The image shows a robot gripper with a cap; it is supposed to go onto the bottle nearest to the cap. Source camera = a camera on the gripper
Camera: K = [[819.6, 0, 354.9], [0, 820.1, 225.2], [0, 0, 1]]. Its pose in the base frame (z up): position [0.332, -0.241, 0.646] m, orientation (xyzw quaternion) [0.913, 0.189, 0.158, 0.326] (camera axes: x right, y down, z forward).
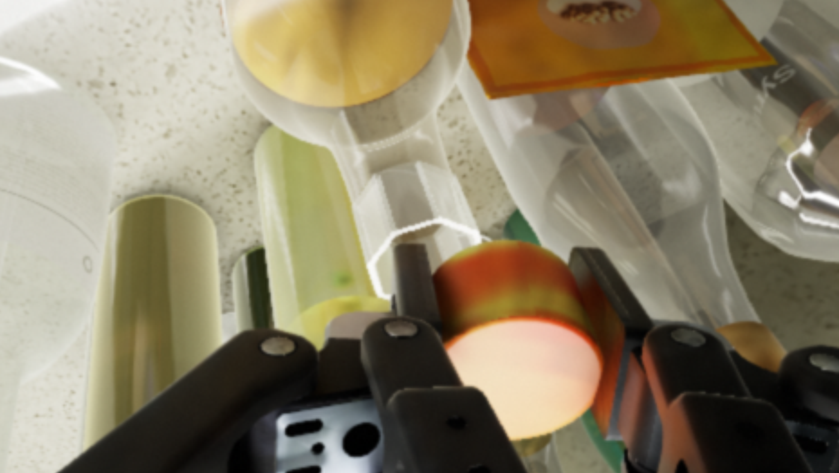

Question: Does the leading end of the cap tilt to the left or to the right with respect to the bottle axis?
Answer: Right

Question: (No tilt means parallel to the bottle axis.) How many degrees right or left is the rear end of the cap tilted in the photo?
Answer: 8° left.

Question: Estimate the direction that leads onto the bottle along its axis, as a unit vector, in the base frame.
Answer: [0.00, 0.00, -1.00]

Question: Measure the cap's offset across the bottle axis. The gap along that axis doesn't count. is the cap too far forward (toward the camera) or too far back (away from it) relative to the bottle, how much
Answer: too far back, 4.6 mm

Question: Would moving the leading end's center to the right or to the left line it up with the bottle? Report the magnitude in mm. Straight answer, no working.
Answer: Left, 11.2 mm

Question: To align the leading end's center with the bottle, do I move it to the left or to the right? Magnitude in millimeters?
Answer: Left, 11.2 mm

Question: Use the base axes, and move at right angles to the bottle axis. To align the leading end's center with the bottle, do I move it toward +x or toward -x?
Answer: -x

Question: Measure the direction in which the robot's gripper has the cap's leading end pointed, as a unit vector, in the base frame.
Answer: [0.21, -0.02, -0.98]

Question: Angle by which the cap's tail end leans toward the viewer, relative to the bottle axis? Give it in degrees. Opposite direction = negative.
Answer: 10

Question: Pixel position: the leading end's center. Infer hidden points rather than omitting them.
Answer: [499, 299]

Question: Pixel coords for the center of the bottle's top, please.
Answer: [427, 264]

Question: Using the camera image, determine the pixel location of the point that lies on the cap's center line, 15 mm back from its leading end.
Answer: [509, 352]

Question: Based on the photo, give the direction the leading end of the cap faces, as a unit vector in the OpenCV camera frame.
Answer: [0.02, -0.58, 0.82]

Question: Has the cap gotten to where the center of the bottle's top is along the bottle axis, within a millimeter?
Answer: No

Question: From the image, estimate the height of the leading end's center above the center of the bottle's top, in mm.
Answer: 11.4 mm

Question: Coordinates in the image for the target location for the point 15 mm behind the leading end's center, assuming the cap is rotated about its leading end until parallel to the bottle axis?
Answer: [523, 357]
